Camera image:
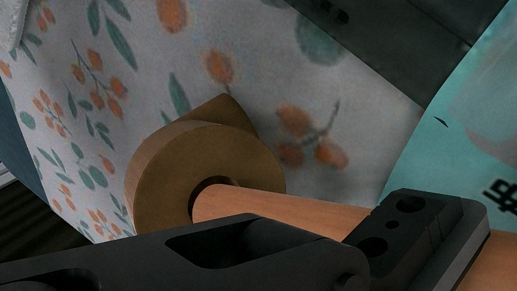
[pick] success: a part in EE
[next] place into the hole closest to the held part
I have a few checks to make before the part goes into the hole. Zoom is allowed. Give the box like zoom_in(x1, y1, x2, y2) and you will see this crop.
zoom_in(140, 130, 270, 260)
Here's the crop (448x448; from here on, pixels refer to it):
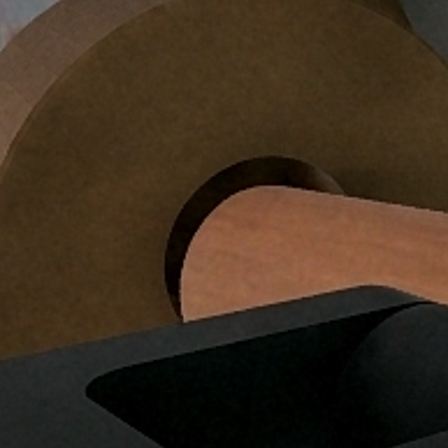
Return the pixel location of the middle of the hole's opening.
[265, 257]
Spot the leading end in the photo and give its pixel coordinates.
[253, 276]
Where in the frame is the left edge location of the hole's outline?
[164, 270]
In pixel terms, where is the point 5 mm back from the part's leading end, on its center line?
[274, 282]
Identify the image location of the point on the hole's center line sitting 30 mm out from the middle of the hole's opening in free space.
[345, 321]
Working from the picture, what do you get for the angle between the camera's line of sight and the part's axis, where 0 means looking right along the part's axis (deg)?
36
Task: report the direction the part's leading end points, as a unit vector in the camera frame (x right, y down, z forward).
[-0.66, -0.02, 0.75]
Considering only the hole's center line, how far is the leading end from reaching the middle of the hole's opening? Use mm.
3.1 mm
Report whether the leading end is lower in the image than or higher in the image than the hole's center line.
Lower
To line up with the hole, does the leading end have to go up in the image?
Yes
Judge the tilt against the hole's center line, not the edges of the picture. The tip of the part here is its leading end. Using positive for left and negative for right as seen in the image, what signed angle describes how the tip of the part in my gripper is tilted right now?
16°
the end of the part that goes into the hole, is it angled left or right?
left
